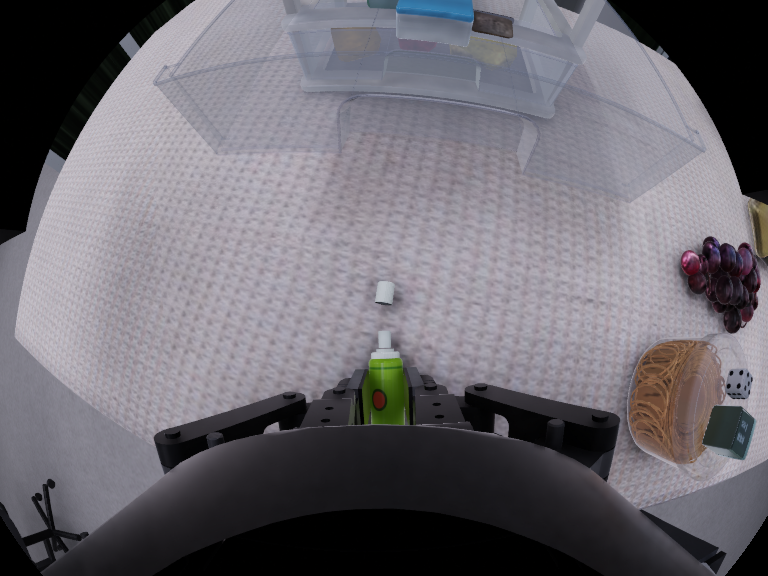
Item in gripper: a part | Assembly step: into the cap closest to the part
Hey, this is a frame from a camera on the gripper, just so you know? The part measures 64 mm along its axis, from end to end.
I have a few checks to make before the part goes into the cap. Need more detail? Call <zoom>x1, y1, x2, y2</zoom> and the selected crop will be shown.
<zoom>330, 270, 450, 390</zoom>
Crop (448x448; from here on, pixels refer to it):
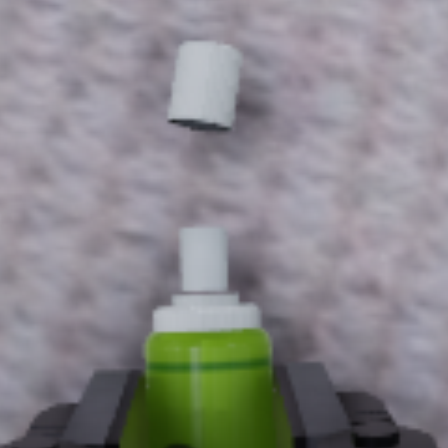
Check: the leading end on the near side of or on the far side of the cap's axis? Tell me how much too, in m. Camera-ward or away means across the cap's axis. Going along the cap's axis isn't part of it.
Unclear from this view: probably between 0.012 m to the near side and 0.002 m to the far side. I'd look again from closer, or from another side.
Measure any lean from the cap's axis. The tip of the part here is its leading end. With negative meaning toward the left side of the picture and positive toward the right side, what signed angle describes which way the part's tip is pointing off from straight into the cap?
-11°
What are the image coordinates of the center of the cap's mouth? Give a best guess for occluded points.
[199, 125]
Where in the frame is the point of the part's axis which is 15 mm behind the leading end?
[207, 334]
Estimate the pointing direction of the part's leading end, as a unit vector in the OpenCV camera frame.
[-0.04, -0.98, 0.19]
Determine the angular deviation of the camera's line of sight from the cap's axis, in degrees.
81
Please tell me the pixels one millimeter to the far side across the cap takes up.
1.1
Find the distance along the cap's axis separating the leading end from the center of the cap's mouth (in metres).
0.014
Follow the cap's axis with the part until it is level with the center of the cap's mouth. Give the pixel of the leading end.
[217, 127]
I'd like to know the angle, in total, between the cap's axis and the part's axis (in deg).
11
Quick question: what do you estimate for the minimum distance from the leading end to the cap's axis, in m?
0.003
